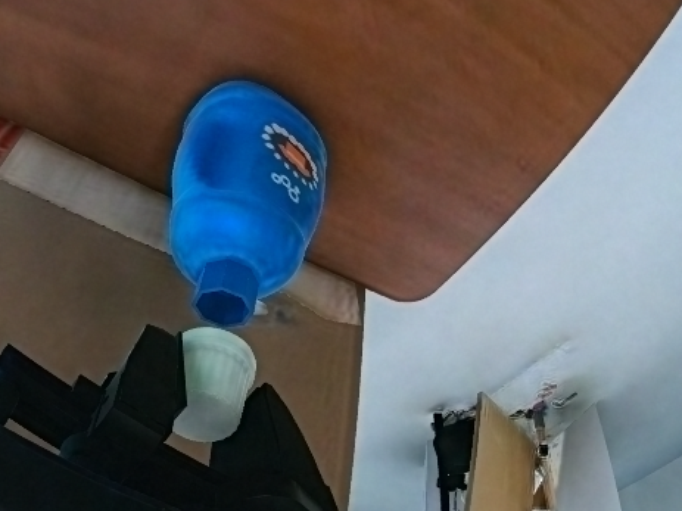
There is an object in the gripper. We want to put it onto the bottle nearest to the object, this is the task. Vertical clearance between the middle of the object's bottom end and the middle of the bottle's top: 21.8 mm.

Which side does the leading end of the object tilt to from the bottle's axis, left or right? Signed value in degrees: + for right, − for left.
-1
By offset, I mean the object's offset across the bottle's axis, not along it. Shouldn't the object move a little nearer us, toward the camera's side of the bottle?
No
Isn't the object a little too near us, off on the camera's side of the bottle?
Yes
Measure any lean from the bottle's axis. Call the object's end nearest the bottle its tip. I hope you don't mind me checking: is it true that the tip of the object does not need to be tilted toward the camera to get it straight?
No
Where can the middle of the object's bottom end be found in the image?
[211, 360]
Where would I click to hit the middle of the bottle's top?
[222, 308]
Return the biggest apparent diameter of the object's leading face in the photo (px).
88
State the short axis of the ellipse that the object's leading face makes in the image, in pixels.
64
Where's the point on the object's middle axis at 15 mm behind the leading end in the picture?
[204, 395]
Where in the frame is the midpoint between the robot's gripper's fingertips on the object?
[199, 391]
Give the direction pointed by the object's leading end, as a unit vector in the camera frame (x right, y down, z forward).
[0.09, -0.36, 0.93]
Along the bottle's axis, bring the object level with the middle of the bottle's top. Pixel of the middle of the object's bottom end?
[224, 304]
